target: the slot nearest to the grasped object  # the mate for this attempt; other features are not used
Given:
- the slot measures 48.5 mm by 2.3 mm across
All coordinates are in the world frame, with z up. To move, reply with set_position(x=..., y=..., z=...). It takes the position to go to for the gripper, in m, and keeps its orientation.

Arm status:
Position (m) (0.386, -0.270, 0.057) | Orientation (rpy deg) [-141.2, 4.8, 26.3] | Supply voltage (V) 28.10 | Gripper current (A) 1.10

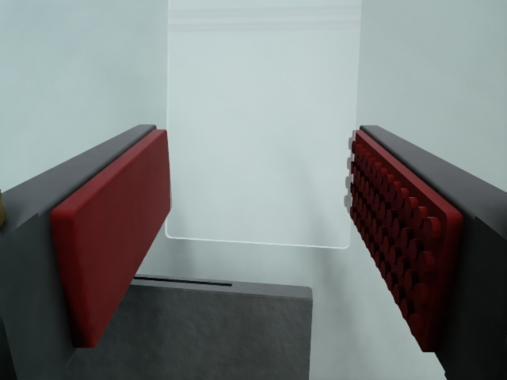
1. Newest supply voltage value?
28.10 V
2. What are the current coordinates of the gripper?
(0.386, -0.270, 0.057)
